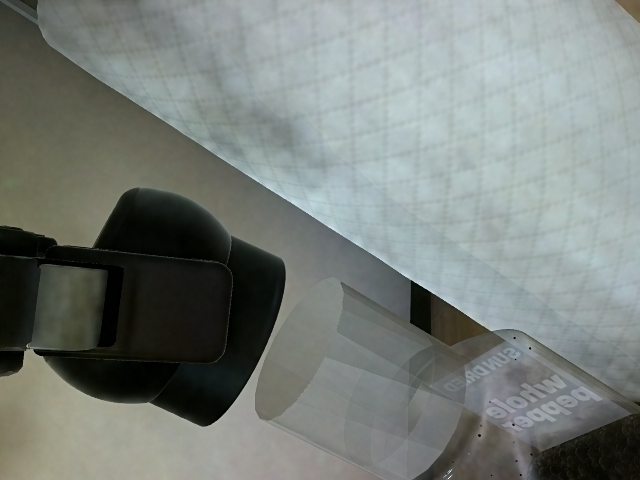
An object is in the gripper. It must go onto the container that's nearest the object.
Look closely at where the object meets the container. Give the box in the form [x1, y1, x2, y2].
[50, 140, 390, 480]
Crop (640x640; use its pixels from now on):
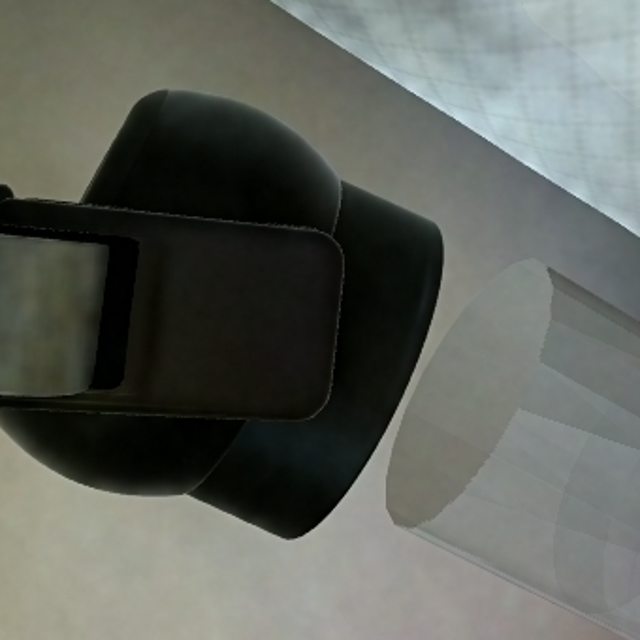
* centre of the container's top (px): (464, 387)
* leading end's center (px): (356, 373)
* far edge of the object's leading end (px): (322, 352)
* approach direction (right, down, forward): [0.82, 0.50, 0.29]
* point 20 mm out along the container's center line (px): (343, 321)
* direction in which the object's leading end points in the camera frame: [0.84, 0.45, 0.31]
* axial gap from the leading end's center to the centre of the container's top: 14.1 mm
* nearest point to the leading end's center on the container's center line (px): (380, 341)
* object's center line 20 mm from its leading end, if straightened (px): (230, 305)
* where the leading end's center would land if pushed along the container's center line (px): (440, 418)

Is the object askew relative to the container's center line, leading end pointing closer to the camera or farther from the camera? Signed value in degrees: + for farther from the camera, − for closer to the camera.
1

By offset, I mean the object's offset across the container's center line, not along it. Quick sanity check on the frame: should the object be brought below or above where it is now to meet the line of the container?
Above

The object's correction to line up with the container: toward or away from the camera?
Toward

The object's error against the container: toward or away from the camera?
Away

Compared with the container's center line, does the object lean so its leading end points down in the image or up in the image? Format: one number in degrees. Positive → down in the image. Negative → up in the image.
-3

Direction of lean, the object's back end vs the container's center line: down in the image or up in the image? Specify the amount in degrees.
3° down
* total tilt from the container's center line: 4°
